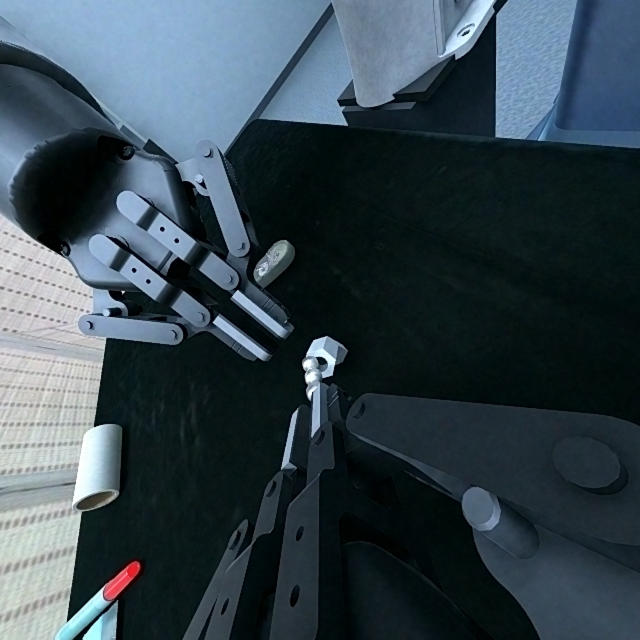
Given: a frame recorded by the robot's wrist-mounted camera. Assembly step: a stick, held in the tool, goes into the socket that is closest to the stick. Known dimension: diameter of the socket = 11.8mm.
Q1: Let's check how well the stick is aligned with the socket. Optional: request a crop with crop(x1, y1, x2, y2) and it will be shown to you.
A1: crop(260, 320, 360, 420)
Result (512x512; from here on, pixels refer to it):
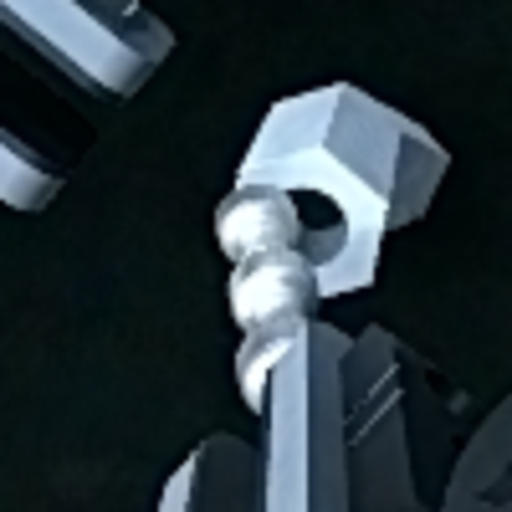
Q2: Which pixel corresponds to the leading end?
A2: (255, 217)
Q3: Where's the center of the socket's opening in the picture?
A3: (305, 228)
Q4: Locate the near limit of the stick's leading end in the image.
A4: (269, 183)
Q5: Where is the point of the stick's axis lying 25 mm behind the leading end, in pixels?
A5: (282, 327)
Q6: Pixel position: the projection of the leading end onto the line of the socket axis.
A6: (303, 233)
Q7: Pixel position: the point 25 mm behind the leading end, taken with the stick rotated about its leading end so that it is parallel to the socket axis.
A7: (220, 298)
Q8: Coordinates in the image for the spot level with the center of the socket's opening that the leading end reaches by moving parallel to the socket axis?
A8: (258, 212)
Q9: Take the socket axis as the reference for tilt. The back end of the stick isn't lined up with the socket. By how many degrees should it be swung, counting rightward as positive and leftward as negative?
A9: -19°
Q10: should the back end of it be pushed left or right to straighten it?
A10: left
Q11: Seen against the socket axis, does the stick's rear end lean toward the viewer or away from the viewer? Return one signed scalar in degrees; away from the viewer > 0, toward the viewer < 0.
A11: 3
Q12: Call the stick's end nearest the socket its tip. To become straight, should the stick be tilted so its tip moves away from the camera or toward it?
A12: It should be tilted so its tip moves away from the camera.
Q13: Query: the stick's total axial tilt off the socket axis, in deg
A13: 19°
